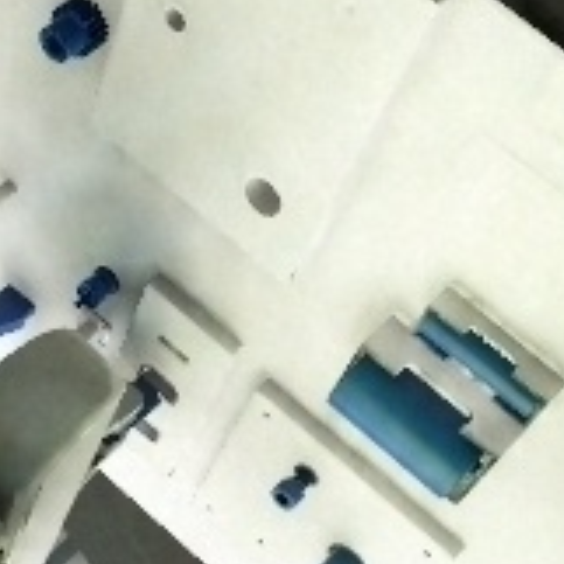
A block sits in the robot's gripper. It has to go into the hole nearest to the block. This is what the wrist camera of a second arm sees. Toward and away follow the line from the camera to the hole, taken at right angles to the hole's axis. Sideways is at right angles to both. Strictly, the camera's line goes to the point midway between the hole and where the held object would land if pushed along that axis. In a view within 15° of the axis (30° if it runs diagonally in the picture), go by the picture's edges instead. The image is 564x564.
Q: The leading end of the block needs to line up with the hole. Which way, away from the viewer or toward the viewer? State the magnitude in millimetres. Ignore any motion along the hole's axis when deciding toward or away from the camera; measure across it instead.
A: Can't tell exactly from this view: somewhere between 10 mm toward and 3 mm away. I'd look again from closer, or from another side.
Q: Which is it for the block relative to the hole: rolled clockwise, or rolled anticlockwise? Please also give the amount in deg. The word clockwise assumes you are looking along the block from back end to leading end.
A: Unclear from this view: probably between 30° clockwise and 14° anticlockwise. A closer look or another angle would help.
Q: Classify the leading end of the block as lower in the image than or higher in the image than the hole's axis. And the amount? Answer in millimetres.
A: 0 mm
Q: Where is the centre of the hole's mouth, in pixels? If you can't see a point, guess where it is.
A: [158, 384]
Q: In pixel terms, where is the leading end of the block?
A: [149, 391]
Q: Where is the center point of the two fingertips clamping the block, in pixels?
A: [125, 407]
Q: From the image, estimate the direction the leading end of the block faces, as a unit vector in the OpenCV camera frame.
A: [0.71, -0.56, 0.42]
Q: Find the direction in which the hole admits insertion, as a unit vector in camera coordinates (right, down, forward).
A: [0.68, -0.61, 0.41]
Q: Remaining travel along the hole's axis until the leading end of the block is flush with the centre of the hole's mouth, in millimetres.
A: 6 mm
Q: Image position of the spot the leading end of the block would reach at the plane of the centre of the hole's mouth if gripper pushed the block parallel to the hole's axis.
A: [157, 384]
